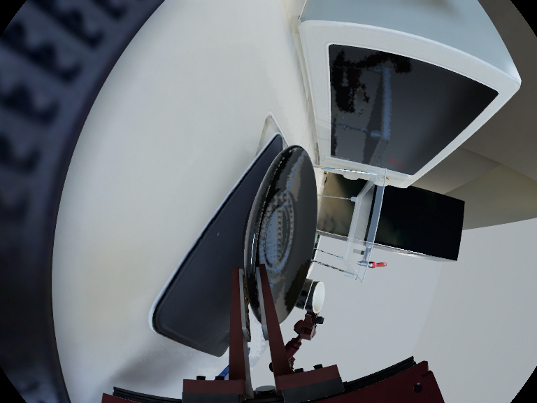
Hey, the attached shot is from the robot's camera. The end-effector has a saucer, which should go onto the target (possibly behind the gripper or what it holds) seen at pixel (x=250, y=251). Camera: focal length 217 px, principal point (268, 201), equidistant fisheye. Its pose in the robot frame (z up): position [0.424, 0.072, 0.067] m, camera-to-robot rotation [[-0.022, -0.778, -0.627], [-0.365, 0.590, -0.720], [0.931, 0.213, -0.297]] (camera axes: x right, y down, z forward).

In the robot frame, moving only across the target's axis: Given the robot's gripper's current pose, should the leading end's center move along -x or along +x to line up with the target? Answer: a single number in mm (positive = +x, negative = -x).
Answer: -13
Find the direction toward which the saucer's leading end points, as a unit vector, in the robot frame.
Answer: [-0.18, -0.02, -0.98]
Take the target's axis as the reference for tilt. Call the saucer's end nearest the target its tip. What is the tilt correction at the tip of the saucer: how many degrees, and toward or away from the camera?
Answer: 9° toward the camera
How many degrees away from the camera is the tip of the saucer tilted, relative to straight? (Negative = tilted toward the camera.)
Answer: 9°
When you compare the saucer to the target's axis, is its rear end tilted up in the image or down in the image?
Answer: Up
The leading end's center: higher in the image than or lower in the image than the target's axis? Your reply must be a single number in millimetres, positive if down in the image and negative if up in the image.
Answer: -20
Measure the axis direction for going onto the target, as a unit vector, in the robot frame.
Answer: [0.00, 0.00, -1.00]
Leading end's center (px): (267, 233)
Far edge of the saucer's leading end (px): (282, 239)
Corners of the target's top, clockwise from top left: (283, 126), (284, 224), (222, 359), (145, 327)
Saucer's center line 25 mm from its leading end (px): (293, 237)
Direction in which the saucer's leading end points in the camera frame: [-0.90, -0.08, 0.42]
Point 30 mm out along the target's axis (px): (281, 260)
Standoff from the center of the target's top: 11 mm
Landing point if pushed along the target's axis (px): (255, 230)
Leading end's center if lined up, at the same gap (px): (261, 255)
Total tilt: 10°
